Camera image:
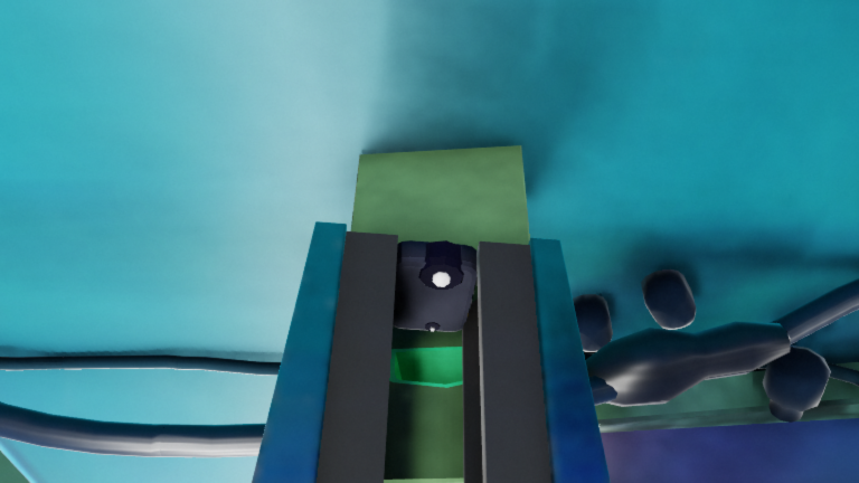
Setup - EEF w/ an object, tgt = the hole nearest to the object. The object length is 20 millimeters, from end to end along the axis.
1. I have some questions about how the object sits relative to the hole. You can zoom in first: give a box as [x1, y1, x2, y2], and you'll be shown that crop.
[310, 180, 560, 430]
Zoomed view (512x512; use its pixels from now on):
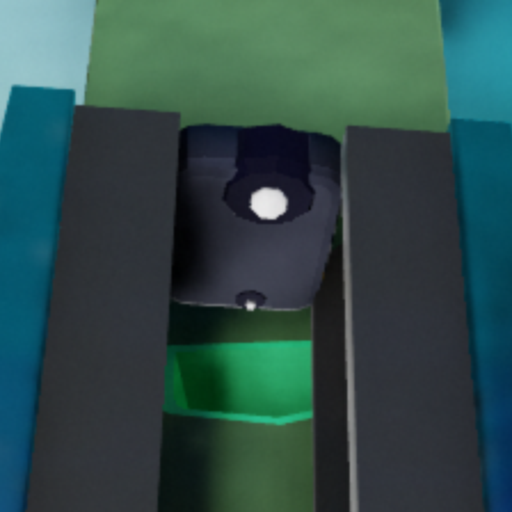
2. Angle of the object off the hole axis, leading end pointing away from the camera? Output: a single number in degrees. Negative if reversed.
3
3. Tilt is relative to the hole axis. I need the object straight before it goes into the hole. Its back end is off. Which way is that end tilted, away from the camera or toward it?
Toward the camera.
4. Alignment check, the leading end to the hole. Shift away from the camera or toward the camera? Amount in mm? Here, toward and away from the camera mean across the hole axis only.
Toward, 5.4 mm
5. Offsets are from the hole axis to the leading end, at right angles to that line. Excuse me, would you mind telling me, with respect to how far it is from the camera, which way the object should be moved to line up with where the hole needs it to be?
Nearer the camera
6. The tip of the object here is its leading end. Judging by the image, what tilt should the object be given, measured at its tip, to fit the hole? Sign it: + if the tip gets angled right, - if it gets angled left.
11°
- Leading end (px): [236, 292]
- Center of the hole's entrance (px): [263, 382]
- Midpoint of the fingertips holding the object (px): [249, 223]
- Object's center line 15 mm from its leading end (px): [256, 180]
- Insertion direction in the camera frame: [0.09, 0.65, 0.75]
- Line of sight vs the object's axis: 34 degrees
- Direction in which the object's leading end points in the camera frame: [-0.10, 0.63, 0.77]
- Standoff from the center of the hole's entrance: 5.4 mm
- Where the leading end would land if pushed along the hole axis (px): [243, 329]
